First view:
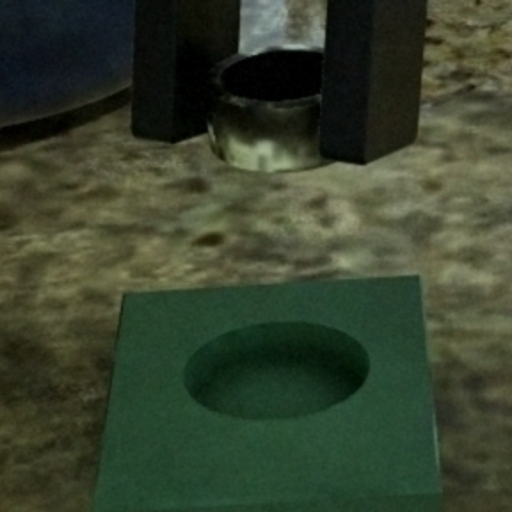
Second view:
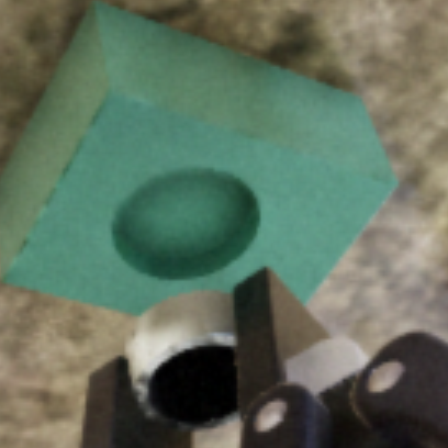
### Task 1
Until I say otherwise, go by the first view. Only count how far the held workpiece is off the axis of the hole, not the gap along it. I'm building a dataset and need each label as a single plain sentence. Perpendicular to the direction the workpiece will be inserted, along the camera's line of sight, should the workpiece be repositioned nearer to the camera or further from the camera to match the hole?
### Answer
It should be repositioned nearer to the camera.
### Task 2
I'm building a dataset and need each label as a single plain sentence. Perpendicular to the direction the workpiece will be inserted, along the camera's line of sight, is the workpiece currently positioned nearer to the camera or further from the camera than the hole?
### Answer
It is positioned further from the camera.
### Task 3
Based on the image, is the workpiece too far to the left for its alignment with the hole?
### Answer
No
